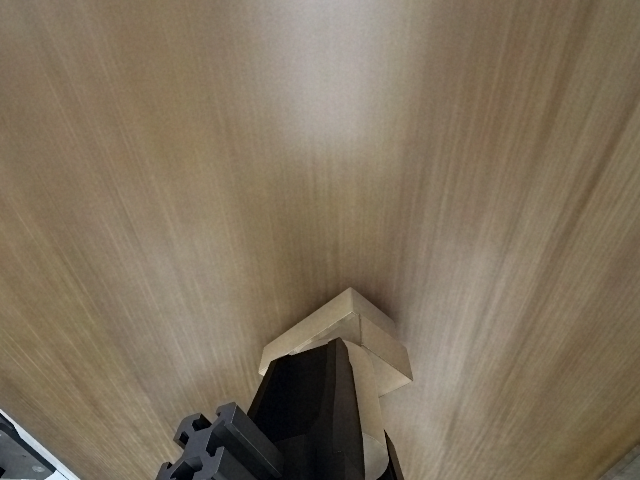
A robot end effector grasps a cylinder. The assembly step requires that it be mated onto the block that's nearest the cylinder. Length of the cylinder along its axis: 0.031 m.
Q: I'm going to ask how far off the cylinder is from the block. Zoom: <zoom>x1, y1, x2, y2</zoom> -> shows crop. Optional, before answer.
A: <zoom>190, 100, 570, 480</zoom>
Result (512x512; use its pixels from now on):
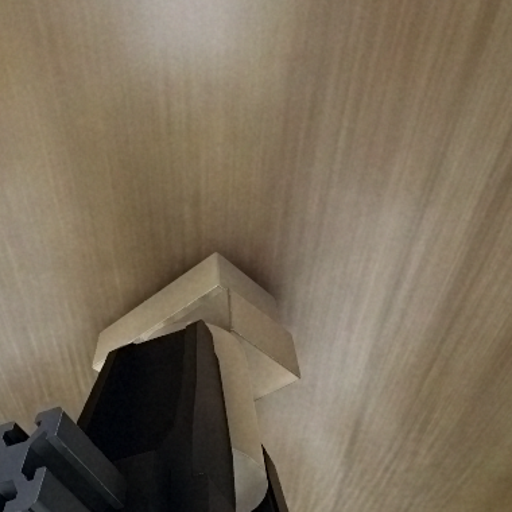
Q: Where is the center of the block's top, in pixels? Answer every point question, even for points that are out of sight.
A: (191, 396)
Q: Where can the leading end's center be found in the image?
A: (192, 360)
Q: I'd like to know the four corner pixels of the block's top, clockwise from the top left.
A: (91, 412), (232, 328), (303, 379), (160, 447)
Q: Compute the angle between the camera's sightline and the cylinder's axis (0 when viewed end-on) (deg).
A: 49°
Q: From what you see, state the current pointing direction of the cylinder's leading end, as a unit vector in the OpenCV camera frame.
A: [0.02, -0.45, 0.89]
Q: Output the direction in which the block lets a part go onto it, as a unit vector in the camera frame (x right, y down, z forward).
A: [0.04, -0.55, 0.83]
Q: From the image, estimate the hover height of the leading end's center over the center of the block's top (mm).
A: 2.7 mm
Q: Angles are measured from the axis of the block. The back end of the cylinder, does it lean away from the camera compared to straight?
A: No
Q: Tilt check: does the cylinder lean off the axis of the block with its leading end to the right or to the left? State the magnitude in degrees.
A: left, 1°
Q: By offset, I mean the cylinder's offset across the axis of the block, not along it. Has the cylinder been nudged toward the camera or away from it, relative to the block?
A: Toward it
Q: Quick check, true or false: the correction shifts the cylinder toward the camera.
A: False
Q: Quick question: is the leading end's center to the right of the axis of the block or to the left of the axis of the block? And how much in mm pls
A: right, 0.4 mm
